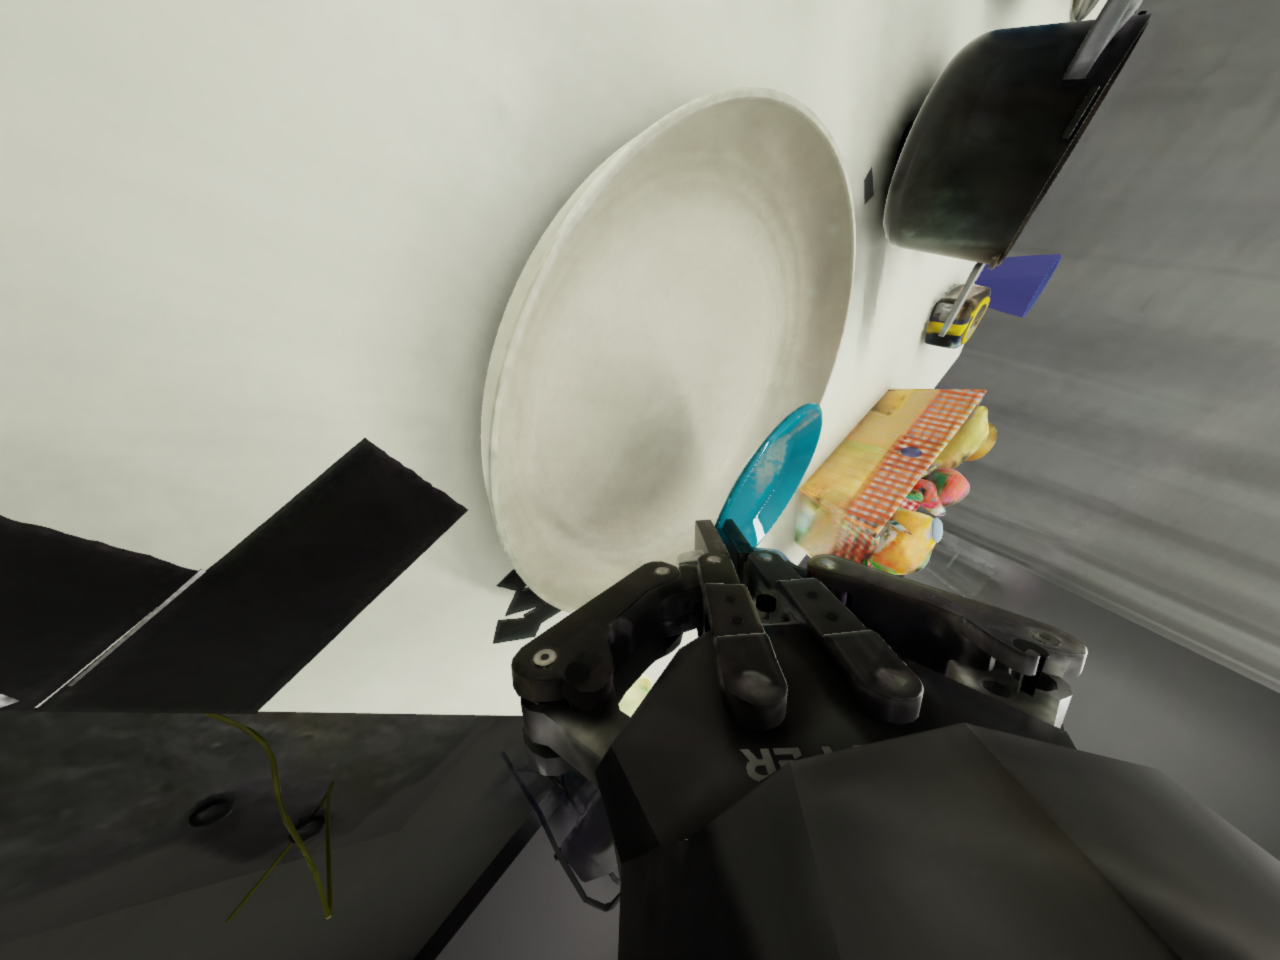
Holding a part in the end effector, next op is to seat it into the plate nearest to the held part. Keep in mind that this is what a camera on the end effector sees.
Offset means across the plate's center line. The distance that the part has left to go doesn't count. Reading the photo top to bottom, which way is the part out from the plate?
Toward the bottom

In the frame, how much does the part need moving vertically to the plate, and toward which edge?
20.6 mm, toward the top edge

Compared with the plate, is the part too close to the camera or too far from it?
Too far

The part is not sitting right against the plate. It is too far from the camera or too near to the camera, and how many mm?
Too far from the camera, by 11.6 mm.

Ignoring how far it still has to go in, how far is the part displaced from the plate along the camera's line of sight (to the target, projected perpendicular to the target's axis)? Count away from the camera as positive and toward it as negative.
+11.6 mm

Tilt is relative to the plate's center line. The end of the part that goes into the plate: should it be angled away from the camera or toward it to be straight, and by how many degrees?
Away from the camera, 4.8°

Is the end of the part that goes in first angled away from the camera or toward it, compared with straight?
toward

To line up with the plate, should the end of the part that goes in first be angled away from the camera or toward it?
away
